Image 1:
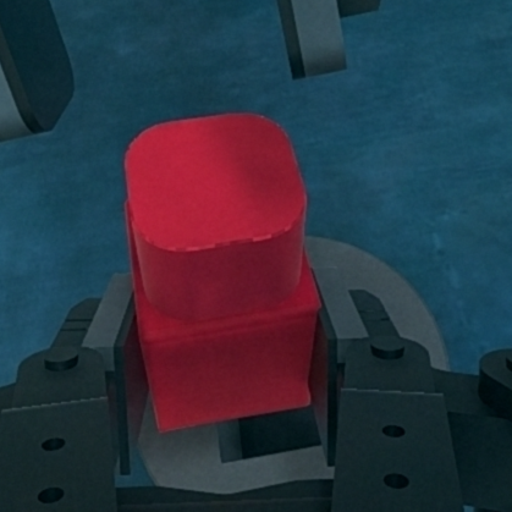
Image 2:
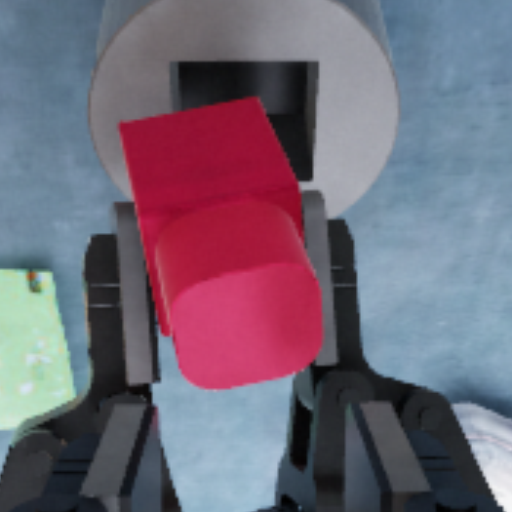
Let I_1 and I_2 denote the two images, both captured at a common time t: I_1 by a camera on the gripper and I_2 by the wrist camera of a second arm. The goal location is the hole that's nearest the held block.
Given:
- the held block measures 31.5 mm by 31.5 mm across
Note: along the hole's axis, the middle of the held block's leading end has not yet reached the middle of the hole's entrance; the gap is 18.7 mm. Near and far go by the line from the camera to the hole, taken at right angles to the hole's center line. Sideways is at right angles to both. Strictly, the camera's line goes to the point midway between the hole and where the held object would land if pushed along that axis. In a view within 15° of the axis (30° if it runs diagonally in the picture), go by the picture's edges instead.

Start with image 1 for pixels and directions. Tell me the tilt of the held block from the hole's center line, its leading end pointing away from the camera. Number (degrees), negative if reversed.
-2.1
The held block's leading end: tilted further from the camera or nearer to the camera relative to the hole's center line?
Nearer
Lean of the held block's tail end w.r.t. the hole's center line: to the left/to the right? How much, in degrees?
Right, 12.0 degrees
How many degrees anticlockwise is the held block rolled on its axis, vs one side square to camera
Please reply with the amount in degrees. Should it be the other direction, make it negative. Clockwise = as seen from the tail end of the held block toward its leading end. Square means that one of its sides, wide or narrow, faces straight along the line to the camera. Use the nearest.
6.7
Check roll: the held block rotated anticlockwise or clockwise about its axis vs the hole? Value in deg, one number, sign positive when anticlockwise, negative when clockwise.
4.5
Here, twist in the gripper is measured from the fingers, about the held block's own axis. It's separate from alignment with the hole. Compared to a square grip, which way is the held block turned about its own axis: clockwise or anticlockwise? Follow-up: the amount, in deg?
Anticlockwise, 8.7 degrees
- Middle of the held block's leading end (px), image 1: [223, 351]
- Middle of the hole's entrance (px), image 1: [285, 374]
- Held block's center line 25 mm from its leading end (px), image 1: [219, 287]
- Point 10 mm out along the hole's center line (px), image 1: [279, 359]
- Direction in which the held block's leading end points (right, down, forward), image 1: [-0.01, 0.67, 0.74]
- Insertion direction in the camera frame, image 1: [0.17, 0.57, 0.80]
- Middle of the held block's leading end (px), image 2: [197, 170]
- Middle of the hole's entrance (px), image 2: [244, 125]
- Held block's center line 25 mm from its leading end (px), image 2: [217, 231]
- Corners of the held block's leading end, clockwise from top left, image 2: [116, 120], [259, 95], [269, 214], [140, 239]
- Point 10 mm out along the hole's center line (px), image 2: [245, 149]
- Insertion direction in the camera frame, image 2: [-0.02, -0.72, 0.69]
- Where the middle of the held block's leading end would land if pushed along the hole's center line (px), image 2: [199, 123]
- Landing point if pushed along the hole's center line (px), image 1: [239, 381]
